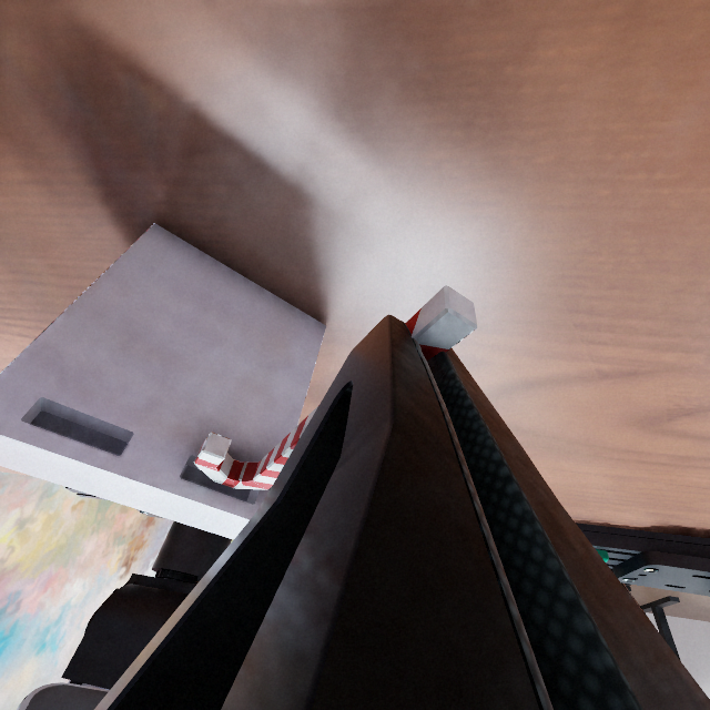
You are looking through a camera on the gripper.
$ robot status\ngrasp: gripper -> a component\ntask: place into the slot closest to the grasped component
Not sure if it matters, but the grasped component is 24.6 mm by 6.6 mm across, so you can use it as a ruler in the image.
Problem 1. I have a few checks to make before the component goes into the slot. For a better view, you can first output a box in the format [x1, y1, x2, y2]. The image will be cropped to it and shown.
[140, 310, 400, 570]
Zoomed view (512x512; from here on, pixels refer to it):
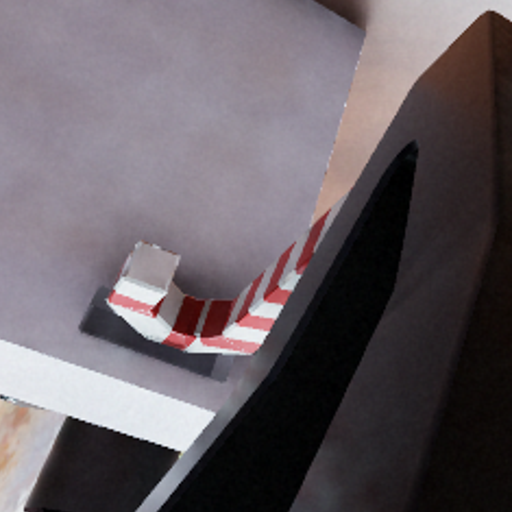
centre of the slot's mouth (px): (163, 335)
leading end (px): (172, 326)
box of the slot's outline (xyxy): [76, 284, 240, 384]
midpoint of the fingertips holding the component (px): (495, 92)
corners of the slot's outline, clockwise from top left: (99, 284), (240, 339), (225, 384), (76, 330)
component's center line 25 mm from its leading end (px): (223, 273)
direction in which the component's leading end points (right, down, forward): [-0.53, 0.53, 0.66]
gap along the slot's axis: 1.0 mm
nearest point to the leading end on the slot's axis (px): (165, 333)
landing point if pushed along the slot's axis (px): (171, 328)

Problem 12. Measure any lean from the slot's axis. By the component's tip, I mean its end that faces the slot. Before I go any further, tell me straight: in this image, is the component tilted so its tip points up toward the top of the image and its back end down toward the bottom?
No

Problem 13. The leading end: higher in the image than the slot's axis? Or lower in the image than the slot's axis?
higher

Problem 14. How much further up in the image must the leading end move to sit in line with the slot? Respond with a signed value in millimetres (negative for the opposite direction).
-1.3

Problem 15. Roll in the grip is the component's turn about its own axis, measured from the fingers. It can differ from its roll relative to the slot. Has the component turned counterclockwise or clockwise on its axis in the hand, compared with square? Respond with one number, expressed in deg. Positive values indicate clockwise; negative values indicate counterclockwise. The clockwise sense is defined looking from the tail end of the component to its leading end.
-1

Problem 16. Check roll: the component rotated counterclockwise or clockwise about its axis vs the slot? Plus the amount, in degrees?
0 degrees

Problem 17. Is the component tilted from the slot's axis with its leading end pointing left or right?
right

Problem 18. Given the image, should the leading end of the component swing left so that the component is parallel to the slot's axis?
yes
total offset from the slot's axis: 1.7 mm
